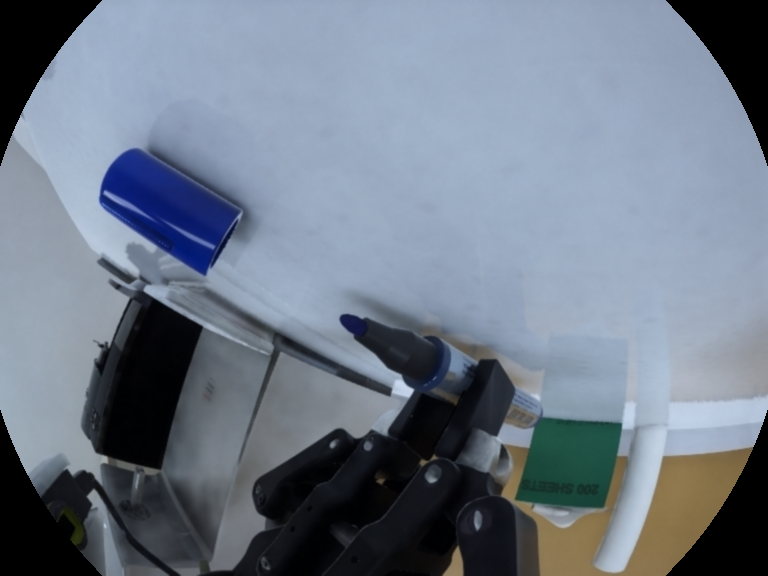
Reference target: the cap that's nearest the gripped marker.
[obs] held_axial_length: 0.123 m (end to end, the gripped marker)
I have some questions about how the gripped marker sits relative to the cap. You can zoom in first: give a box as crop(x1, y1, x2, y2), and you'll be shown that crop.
crop(170, 160, 450, 440)
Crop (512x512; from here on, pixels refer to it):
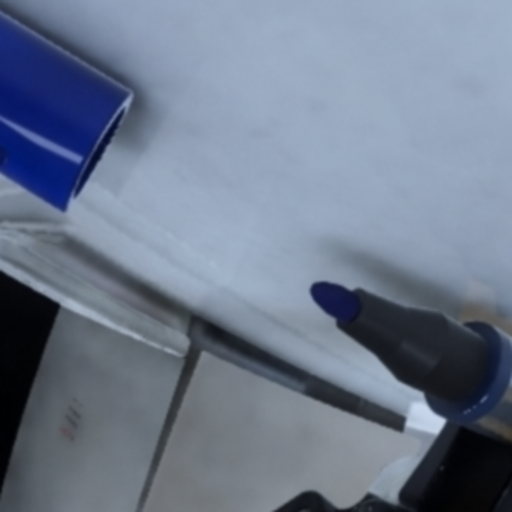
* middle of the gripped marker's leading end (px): (311, 286)
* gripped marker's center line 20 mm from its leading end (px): (413, 343)
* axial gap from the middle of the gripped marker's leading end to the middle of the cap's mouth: 34 mm
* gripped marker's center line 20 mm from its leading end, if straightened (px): (415, 339)
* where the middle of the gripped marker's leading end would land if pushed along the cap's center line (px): (90, 163)
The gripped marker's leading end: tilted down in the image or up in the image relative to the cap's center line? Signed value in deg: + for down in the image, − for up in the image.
-2
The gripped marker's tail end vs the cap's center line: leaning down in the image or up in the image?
down
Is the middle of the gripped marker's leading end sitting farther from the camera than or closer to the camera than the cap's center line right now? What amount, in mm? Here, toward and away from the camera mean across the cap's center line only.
Hard to tell from this view: probably between 13 mm closer and 1 mm closer. A closer look or another angle would help.
